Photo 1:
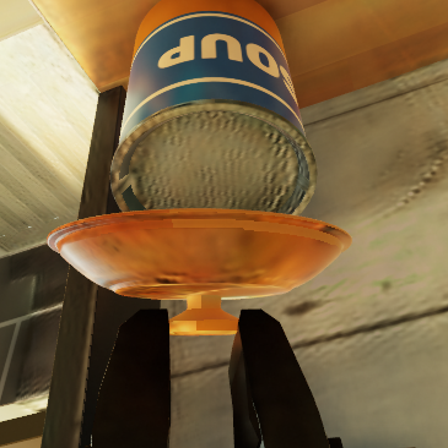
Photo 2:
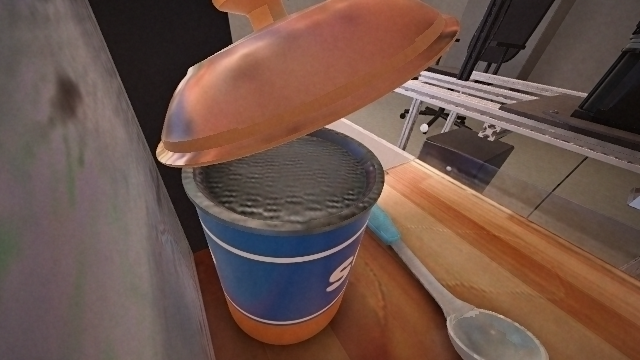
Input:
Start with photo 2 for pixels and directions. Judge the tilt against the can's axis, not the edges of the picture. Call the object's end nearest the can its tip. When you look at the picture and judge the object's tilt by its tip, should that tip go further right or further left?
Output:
The tip should go further left.
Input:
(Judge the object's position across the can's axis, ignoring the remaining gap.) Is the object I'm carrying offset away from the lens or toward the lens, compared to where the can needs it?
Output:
It's offset away from the lens.
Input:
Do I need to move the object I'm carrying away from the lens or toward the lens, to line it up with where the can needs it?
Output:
I need to move it toward the lens.
